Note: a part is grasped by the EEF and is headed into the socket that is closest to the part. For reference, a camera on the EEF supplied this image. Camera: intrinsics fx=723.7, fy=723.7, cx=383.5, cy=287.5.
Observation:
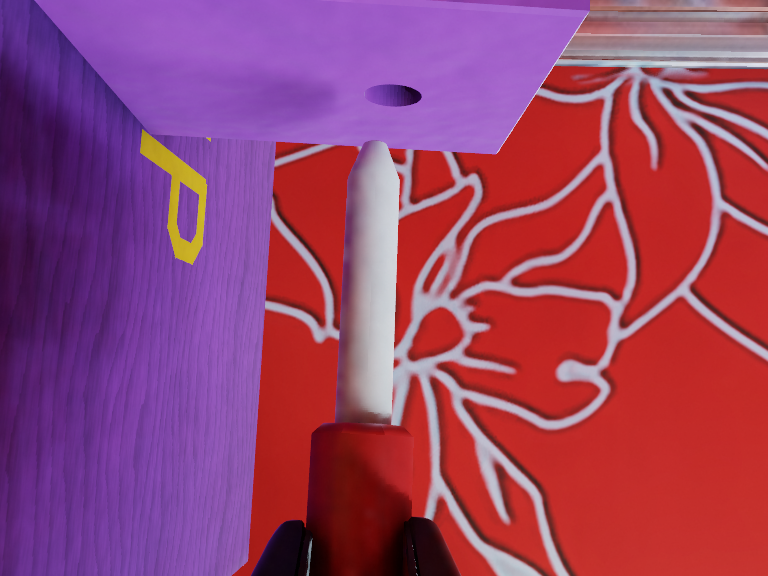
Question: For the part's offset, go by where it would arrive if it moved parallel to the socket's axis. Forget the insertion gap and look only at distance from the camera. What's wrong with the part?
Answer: Too close to the camera.
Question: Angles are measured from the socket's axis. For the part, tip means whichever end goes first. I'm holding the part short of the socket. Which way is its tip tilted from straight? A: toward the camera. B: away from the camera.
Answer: B
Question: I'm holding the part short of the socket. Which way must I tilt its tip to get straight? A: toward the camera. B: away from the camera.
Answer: A
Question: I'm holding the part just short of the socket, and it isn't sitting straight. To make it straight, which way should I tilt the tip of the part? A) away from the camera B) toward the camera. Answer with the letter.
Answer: B
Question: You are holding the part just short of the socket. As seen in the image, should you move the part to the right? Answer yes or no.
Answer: Yes
